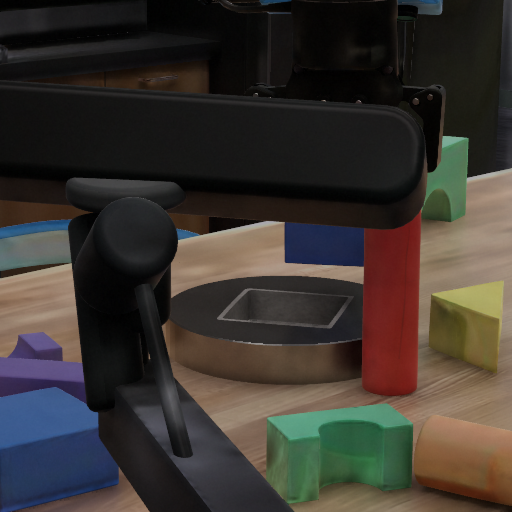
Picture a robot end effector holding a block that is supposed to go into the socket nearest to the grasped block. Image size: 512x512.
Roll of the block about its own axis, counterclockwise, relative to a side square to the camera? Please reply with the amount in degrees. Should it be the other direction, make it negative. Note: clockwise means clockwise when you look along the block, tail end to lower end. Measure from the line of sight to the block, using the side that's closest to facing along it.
-10
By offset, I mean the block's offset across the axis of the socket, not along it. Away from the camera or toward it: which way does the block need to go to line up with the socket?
toward
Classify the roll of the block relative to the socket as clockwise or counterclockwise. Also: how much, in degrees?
counterclockwise, 1°
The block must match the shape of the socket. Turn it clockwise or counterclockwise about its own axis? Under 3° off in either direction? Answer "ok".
ok
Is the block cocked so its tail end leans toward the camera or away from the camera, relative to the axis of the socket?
away
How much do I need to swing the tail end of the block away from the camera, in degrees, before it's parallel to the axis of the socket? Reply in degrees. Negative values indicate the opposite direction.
-3
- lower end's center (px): [344, 254]
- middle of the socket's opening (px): [286, 307]
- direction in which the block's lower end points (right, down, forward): [0.00, 0.98, 0.21]
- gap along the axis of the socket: 35.2 mm
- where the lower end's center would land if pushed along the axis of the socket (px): [343, 301]
